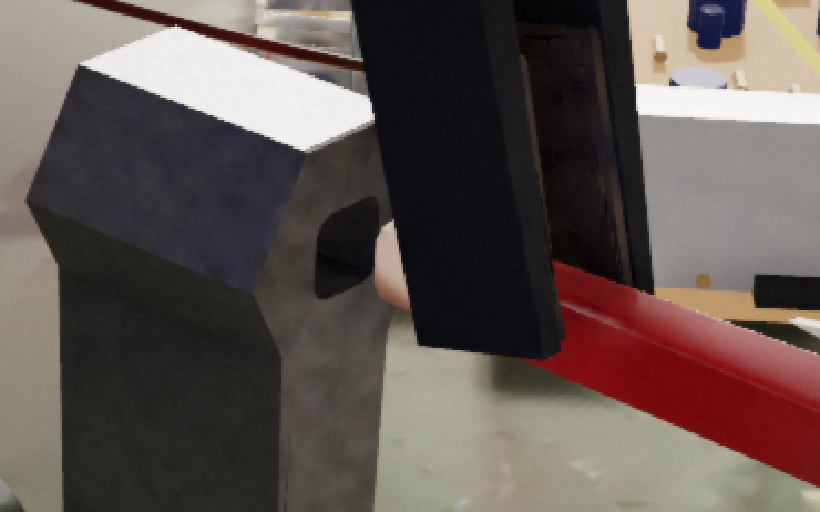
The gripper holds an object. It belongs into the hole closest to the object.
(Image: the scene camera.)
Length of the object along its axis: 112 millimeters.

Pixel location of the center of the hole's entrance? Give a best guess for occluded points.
(347, 248)

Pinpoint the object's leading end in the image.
(385, 253)

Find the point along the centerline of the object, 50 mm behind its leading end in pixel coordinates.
(643, 350)

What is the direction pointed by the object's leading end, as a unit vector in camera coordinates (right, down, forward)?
[-0.79, -0.30, 0.54]

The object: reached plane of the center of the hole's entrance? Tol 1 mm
No

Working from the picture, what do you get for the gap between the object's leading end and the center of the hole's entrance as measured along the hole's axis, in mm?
6.0 mm

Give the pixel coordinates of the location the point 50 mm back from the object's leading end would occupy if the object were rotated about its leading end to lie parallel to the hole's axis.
(642, 355)

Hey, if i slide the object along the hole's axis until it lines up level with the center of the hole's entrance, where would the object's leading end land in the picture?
(356, 241)
